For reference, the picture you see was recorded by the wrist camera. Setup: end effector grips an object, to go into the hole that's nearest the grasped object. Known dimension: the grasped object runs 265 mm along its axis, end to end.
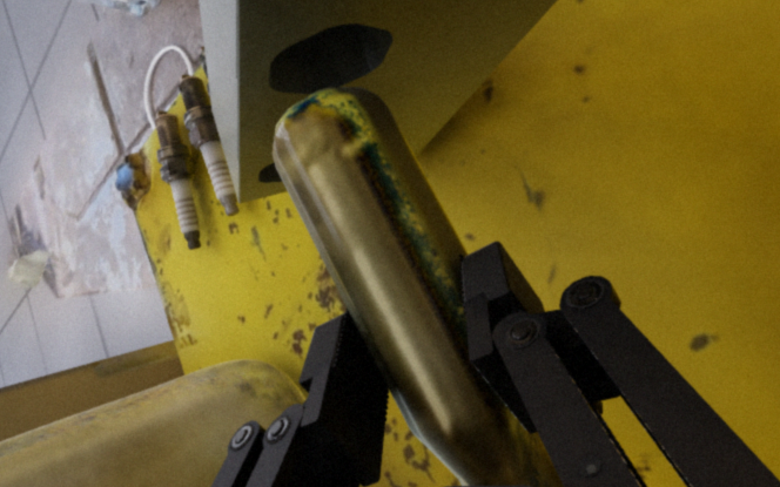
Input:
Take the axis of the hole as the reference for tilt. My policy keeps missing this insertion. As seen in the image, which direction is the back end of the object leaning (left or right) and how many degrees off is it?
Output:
Right, 9 degrees
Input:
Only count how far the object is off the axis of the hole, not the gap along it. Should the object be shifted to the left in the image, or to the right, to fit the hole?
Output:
It should be shifted to the right.
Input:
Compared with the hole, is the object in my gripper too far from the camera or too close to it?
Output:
It's too far from the camera.
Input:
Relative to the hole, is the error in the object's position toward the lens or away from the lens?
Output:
Away from the lens
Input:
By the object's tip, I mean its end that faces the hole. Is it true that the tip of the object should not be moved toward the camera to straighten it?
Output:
Yes
